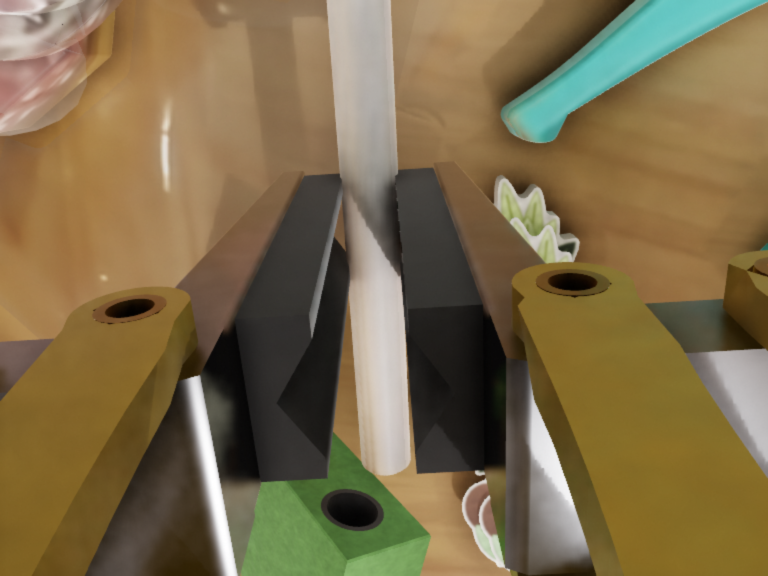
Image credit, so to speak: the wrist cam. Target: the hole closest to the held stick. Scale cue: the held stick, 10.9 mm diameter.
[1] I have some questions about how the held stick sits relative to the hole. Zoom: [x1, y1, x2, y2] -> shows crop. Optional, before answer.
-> [230, 266, 540, 576]
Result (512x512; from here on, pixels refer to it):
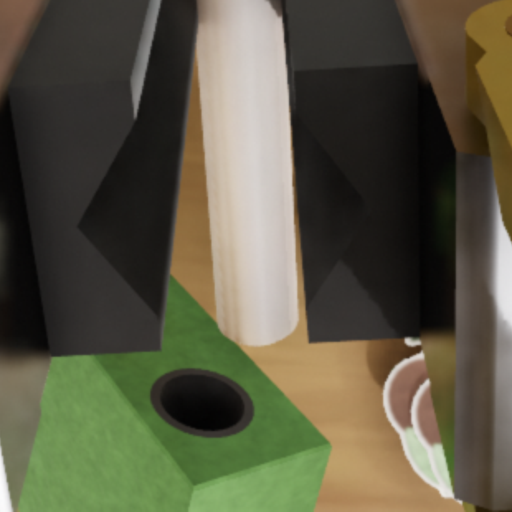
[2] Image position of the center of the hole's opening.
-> (202, 401)
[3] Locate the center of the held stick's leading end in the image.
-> (258, 323)
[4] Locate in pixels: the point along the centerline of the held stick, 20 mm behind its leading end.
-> (250, 194)
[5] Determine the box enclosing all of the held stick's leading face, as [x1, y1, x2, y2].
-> [218, 299, 298, 349]
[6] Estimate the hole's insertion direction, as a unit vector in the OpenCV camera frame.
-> [-0.21, 0.93, 0.31]
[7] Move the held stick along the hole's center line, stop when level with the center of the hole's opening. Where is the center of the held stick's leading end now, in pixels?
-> (240, 394)
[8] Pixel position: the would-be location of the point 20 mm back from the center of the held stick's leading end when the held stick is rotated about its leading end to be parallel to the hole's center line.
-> (290, 193)
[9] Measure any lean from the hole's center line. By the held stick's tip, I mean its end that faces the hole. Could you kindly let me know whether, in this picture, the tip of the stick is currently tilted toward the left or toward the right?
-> The tip is tilted toward the right.
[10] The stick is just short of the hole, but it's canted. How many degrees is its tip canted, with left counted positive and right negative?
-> -14°
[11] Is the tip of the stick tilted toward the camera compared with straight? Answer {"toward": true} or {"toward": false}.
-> {"toward": false}
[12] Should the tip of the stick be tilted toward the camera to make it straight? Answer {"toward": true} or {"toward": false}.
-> {"toward": true}
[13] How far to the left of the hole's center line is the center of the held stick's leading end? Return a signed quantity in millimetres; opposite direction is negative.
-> -5
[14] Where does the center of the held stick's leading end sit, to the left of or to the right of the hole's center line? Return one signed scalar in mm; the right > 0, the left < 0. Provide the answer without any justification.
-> +5
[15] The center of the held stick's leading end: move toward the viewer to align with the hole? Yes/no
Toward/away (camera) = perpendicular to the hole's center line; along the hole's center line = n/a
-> yes
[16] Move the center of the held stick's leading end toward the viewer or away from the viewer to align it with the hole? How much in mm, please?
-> 4 mm toward
